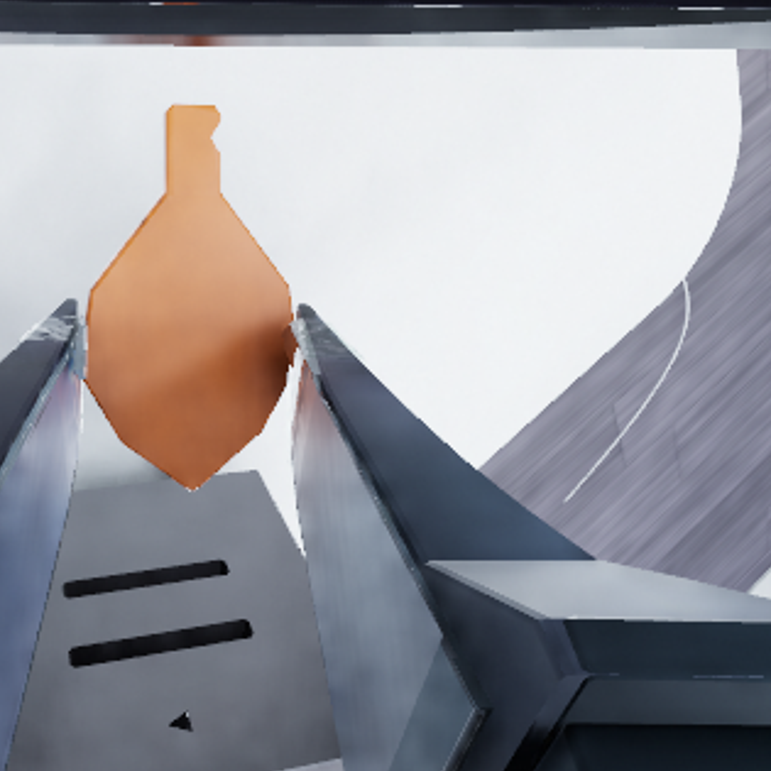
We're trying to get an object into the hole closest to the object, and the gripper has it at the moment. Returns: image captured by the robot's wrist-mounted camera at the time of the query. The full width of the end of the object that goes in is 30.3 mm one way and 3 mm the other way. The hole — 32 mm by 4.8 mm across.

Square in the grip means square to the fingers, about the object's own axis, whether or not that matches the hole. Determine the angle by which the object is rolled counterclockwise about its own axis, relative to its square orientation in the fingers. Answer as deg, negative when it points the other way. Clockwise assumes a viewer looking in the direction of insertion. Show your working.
Across its leading end, its midline runs from (177, 490) to (206, 487)
Square in the fingers, that would run from (177, 488) to (206, 488)
So it's rolled about 12° counterclockwise
Answer: 12
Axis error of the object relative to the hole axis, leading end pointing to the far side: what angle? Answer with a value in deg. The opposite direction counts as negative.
-12
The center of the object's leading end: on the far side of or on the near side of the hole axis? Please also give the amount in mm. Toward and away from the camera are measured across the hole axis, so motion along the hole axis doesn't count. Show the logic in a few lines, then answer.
Leading end at (191, 488), hole at (162, 642)
Gap along the axis ≈ 32.7 mm
Pushed straight in, it lands at (190, 649)
Its miss has a component of 7.3 px to the near side
Scale that way ≈ 4.29 px/mm
Offset = 7.3 / 4.29 = 1.7 mm
Answer: 1.7 mm to the near side
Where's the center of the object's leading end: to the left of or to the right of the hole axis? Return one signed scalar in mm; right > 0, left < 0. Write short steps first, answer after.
Leading end at (191, 488), hole at (162, 642)
Gap along the axis ≈ 32.7 mm
Pushed straight in, it lands at (190, 649)
Its miss has a component of 27.3 px right
Scale that way ≈ 5.79 px/mm
Offset = 27.3 / 5.79 = 4.7 mm
Answer: 4.7
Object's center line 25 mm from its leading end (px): (191, 331)
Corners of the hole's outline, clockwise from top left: (68, 648), (247, 618), (255, 637), (70, 668)
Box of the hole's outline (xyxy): [68, 618, 255, 668]
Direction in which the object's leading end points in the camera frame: [-0.01, 0.98, 0.19]
